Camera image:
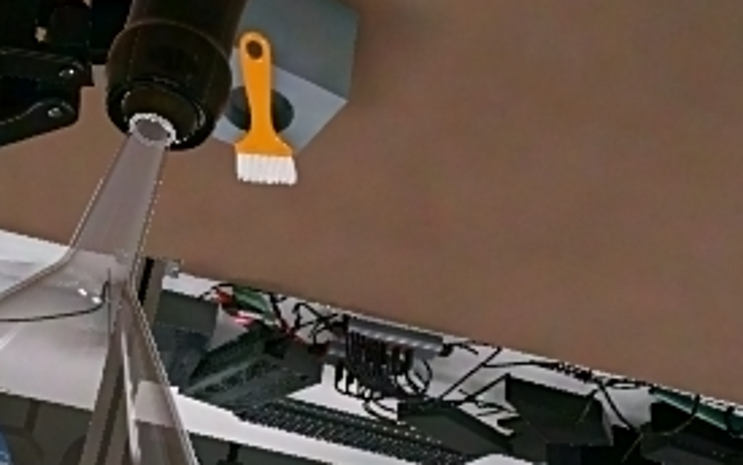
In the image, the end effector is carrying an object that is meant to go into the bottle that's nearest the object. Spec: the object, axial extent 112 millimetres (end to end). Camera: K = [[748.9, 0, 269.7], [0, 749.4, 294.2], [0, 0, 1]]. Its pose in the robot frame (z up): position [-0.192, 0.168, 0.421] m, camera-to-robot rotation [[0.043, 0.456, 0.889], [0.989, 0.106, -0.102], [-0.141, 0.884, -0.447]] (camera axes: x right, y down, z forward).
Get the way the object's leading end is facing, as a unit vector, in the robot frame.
[0.03, 0.08, -1.00]

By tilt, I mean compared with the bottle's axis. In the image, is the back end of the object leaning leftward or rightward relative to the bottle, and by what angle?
Leftward, 5°

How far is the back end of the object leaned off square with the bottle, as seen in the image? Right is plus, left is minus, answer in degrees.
-5°

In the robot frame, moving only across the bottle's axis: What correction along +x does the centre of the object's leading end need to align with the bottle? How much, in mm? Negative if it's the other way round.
-2.6

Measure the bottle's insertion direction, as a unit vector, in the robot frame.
[0.00, 0.00, -1.00]

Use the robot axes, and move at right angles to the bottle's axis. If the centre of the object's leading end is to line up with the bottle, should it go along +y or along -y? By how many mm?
+y, 1.7 mm

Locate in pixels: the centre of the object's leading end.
(153, 128)

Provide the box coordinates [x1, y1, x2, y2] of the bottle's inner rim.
[120, 89, 197, 142]

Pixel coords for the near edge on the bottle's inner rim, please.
(165, 92)

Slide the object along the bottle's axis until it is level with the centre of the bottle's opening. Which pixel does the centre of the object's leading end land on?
(154, 123)

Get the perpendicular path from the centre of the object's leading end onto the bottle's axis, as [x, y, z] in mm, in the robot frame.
[-2.6, 1.7, 0.0]

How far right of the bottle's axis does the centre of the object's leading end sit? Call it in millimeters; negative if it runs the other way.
-0.7

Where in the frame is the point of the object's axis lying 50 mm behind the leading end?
(88, 293)

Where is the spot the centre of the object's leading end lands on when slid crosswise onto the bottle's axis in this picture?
(157, 122)

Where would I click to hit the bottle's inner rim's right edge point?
(197, 128)

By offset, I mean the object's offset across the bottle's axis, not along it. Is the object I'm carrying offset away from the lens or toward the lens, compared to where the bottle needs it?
It's offset away from the lens.

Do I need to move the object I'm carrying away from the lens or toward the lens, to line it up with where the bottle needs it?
I need to move it toward the lens.

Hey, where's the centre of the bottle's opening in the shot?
(159, 117)
